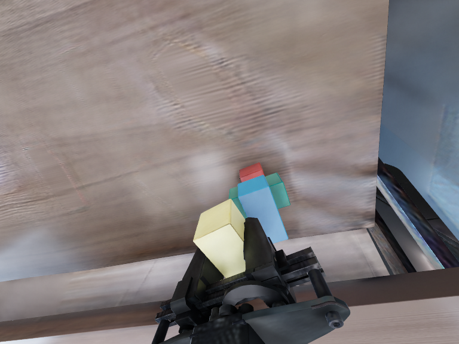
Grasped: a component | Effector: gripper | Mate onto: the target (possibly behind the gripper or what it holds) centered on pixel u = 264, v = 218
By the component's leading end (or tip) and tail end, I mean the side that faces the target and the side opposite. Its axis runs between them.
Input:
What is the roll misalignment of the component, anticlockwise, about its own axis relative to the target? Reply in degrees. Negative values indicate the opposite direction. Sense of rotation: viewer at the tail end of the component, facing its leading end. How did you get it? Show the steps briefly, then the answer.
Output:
Across its leading end, its midline runs from (220, 238) to (249, 225)
Matched to the target, that would run from (219, 237) to (250, 227)
So it's rolled about 8° anticlockwise
Answer: +8

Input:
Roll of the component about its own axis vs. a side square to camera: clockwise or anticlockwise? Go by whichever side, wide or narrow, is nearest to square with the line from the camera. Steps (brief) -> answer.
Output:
Across its leading end, its midline runs from (220, 238) to (249, 225)
Square to the camera, that would run from (218, 232) to (251, 232)
So it's rolled about 29° anticlockwise
Answer: Anticlockwise

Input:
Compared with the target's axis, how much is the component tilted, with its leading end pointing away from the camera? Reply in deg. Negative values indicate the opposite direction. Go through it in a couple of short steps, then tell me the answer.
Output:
Leading end at (234, 232)
20 mm back along its center line: (235, 252)
If it were straight, that would be at (234, 251)
The difference has a component of 1.0 px further from the camera
At about 1.08 px/mm, that's 1.0 / 1.08 = 0.9 mm
Its tail end leans asin(0.9 / 20) = 3° that way, so its leading end points nearer to the camera
Answer: -3
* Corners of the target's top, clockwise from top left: (237, 196), (269, 185), (289, 239), (260, 247)
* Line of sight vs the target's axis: 37°
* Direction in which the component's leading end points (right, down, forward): [0.01, -0.39, 0.92]
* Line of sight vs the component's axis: 43°
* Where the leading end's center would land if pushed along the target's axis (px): (235, 220)
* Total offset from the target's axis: 26.7 mm
